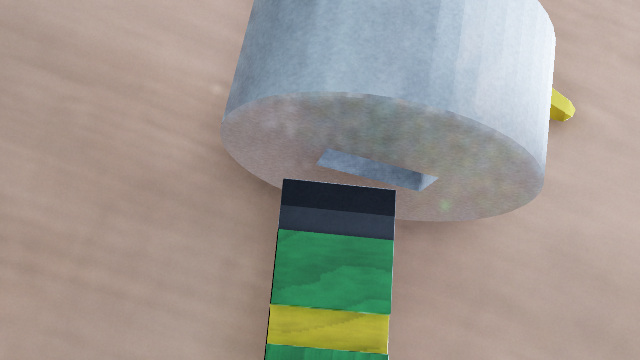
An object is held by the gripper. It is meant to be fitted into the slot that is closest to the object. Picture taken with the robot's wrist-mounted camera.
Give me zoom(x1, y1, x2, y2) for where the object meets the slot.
zoom(200, 30, 530, 360)
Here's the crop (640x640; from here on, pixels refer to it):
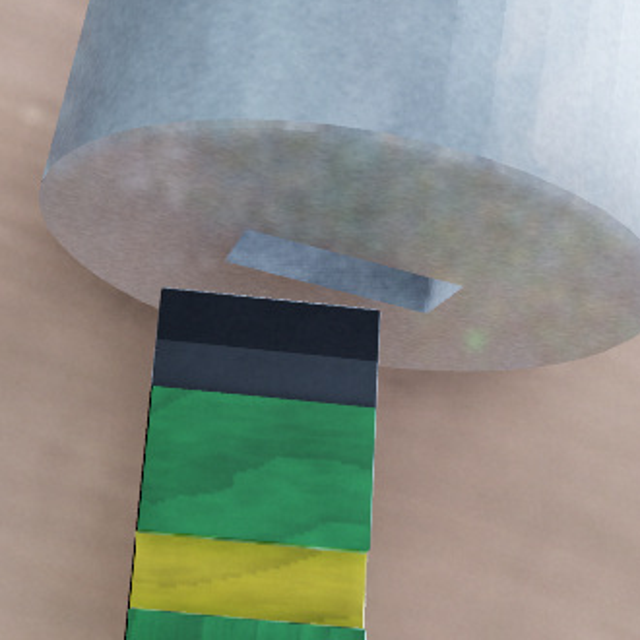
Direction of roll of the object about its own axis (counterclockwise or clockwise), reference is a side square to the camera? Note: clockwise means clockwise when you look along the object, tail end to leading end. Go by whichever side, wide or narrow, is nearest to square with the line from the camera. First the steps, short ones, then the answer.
Across its leading end, its midline runs from [159, 301] to [372, 323]
Square to the camera, that would run from [160, 304] to [373, 320]
So it's rolled about 5° clockwise
So: clockwise
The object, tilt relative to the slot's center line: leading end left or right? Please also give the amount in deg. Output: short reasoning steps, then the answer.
Leading end at [266, 312]
30 mm back along its center line: [249, 543]
If it were straight, that would be at [222, 539]
The difference has a component of 26.8 px right
At about 8.14 px/mm, that's 26.8 / 8.14 = 3.3 mm
Its tail end leans asin(3.3 / 30) = 6° that way, so its leading end points left
So: left, 6°
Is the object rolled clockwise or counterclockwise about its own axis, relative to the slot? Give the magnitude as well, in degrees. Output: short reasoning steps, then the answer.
Across its leading end, its midline runs from [159, 301] to [372, 323]
Matched to the slot, that would run from [161, 296] to [368, 327]
So it's rolled about 8° counterclockwise
So: counterclockwise, 8°
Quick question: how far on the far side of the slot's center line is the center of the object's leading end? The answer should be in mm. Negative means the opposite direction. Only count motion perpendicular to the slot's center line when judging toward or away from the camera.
0.2
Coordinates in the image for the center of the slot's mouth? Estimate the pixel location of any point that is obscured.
[341, 273]
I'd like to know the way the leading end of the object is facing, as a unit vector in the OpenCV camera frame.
[0.08, -0.94, 0.33]
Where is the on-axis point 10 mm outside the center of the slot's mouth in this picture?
[328, 344]
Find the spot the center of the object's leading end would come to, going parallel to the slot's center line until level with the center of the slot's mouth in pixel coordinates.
[276, 262]
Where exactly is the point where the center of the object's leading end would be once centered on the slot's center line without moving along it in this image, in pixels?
[332, 323]
